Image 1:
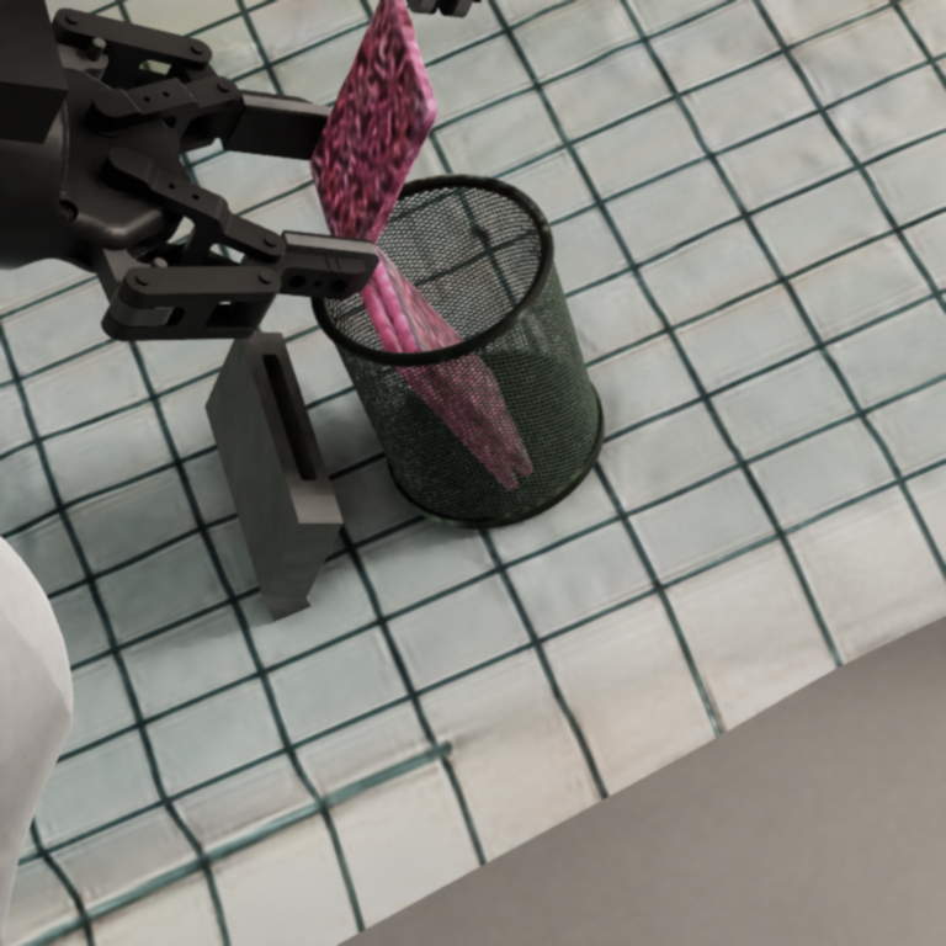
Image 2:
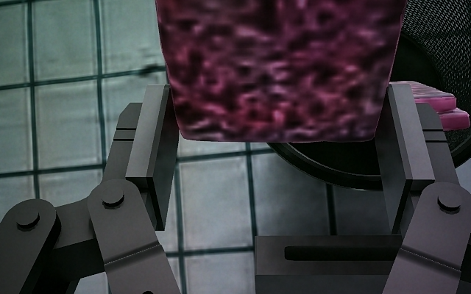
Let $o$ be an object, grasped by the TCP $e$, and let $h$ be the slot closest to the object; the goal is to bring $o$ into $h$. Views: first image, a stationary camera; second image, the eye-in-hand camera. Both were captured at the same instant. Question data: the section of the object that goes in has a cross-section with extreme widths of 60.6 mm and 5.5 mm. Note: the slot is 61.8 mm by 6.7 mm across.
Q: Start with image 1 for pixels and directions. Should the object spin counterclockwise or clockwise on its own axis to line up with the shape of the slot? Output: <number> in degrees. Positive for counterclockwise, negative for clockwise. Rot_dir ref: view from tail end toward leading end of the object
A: +1
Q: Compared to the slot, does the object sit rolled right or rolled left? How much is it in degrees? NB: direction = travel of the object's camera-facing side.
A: Left, 1°
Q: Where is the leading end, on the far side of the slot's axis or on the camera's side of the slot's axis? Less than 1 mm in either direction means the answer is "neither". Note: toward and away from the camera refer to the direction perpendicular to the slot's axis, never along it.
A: Far side
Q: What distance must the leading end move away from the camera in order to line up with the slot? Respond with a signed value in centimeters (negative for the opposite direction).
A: -3.04
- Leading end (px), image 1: x=331, y=225
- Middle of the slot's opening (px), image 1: x=289, y=416
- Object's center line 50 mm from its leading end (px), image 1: x=375, y=128
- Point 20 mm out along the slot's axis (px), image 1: x=305, y=380
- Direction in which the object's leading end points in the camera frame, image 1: [-0.33, 0.64, 0.69]
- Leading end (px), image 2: x=277, y=138
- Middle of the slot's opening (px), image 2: x=362, y=253
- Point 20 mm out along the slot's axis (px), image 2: x=369, y=226
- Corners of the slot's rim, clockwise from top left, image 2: x=283, y=245, x=440, y=245, x=444, y=260, x=284, y=260
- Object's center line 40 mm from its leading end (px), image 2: x=278, y=38
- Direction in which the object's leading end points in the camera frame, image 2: [0.05, 0.63, 0.78]
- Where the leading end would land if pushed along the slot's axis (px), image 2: x=277, y=244
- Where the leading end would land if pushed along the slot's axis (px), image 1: x=276, y=348
